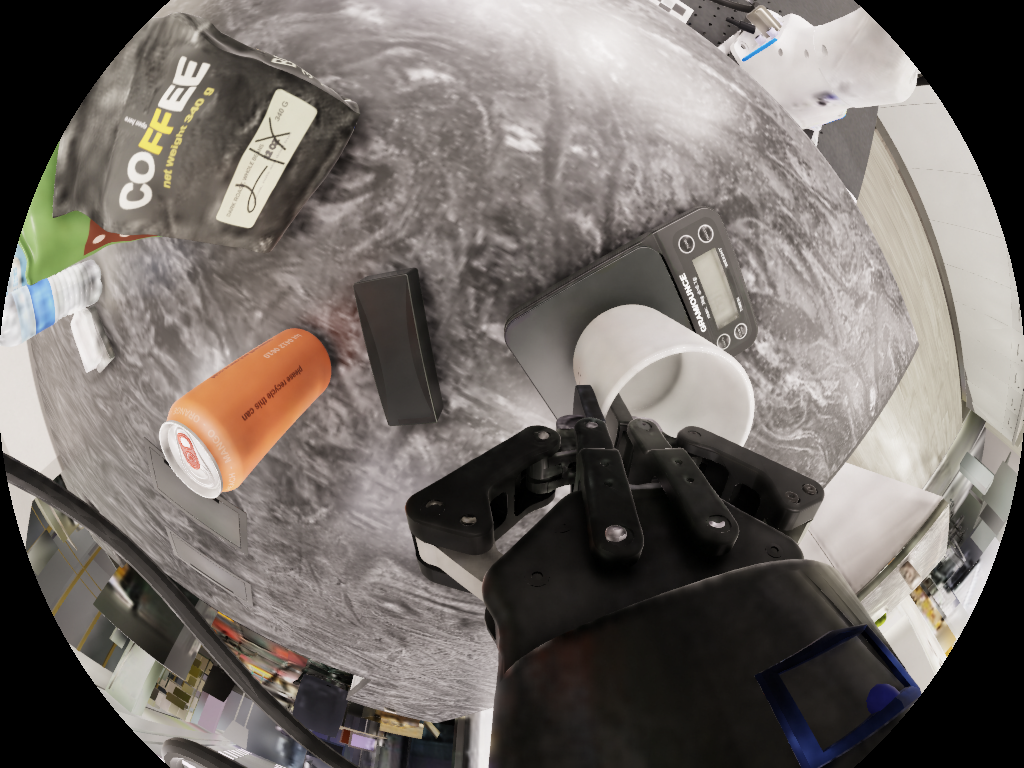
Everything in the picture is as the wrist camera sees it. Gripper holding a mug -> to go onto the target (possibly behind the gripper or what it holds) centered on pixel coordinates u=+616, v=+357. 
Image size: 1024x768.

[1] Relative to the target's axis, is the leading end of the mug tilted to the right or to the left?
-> right
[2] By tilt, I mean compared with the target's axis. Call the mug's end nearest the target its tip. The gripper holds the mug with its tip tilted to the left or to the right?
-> The tip is tilted to the right.
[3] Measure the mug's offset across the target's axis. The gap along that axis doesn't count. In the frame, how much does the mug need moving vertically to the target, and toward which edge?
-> 4.5 mm, toward the bottom edge
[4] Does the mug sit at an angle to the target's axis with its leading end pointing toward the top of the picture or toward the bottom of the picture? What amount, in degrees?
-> 2° down
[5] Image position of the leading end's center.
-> [629, 360]
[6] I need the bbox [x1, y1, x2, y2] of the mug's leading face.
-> [573, 304, 681, 412]
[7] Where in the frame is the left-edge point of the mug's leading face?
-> [573, 359]
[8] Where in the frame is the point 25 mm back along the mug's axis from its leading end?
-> [639, 374]
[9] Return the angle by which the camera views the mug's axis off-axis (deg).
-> 25
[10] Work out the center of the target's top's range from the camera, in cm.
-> 26.5 cm
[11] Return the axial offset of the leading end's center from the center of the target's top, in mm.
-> 17.9
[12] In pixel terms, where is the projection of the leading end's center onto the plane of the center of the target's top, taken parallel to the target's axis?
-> [622, 351]
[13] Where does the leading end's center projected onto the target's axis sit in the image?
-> [623, 366]
